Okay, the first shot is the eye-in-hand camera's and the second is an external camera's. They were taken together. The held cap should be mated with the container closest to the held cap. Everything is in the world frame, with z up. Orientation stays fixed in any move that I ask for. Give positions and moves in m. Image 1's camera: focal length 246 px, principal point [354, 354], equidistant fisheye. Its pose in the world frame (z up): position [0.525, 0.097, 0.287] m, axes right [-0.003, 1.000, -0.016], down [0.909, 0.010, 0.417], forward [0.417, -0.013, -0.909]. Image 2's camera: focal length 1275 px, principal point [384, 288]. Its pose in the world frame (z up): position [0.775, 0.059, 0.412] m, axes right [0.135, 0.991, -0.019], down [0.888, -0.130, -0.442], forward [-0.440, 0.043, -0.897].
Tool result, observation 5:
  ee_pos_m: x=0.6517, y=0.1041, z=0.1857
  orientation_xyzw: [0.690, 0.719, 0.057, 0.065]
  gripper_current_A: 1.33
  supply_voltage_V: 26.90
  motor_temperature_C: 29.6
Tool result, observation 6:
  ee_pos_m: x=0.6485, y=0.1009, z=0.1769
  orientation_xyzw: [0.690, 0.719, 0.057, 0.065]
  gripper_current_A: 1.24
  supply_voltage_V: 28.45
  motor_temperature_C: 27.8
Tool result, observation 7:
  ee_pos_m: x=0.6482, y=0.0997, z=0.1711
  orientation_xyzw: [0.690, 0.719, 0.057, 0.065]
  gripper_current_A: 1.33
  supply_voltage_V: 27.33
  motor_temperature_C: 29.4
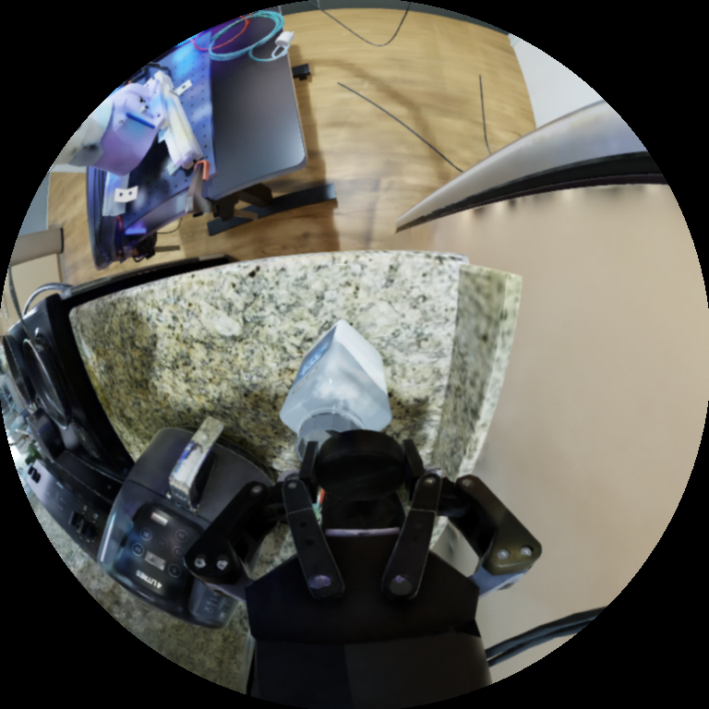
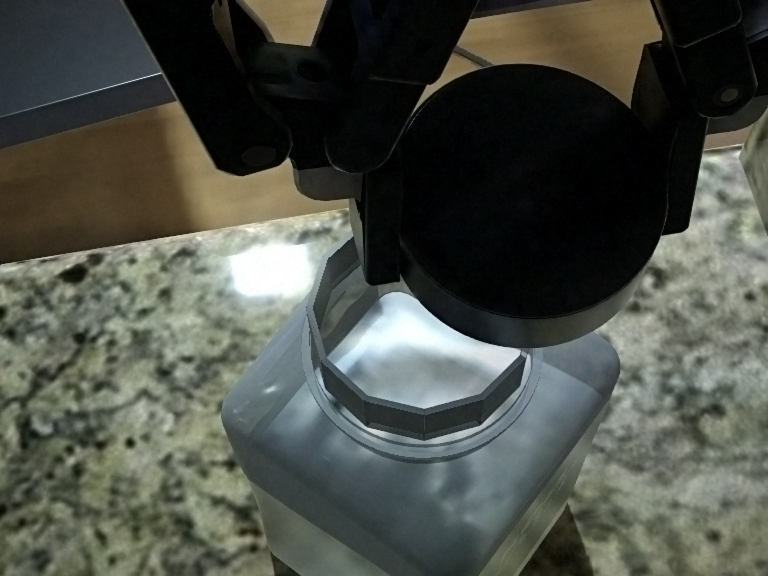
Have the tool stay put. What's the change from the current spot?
x=0.0000, y=0.0000, z=0.0000
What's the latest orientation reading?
[0.690, 0.719, 0.057, 0.065]
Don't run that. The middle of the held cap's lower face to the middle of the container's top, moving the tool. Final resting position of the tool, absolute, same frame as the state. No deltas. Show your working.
Now at x=0.6482, y=0.0997, z=0.1711
Move by x=0.0102, y=-0.0220, z=-0.0122
x: 0.6482 + 0.0102 = 0.6584
y: 0.0997 - 0.0220 = 0.0777
z: 0.1711 - 0.0122 = 0.1589
So: x=0.6584, y=0.0777, z=0.1589
